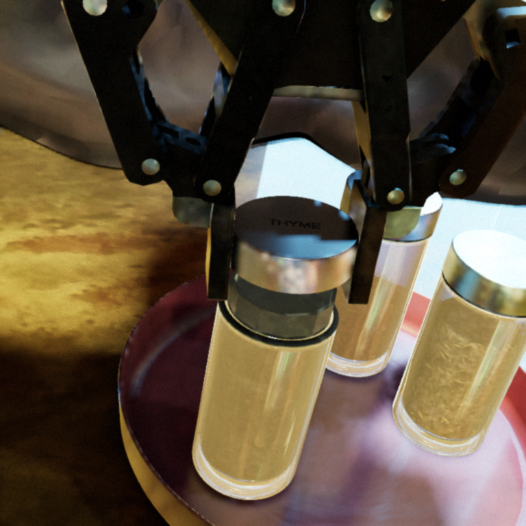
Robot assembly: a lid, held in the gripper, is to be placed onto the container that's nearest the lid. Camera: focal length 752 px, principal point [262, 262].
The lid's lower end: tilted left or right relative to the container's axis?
Right
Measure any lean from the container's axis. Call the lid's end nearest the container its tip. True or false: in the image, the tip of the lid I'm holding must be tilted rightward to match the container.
False
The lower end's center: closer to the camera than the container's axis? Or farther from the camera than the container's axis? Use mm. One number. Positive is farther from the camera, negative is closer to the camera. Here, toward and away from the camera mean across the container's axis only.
-1.6
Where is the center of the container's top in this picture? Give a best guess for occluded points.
[284, 283]
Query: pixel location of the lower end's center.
[290, 257]
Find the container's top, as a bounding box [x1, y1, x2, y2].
[231, 253, 336, 316]
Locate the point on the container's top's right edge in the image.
[337, 295]
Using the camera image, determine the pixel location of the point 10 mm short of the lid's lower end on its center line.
[293, 231]
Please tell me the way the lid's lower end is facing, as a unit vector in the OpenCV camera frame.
[-0.08, 0.85, 0.53]
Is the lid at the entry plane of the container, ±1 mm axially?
No
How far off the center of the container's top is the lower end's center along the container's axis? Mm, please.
11.6 mm
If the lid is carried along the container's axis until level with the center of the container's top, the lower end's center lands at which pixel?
[283, 285]
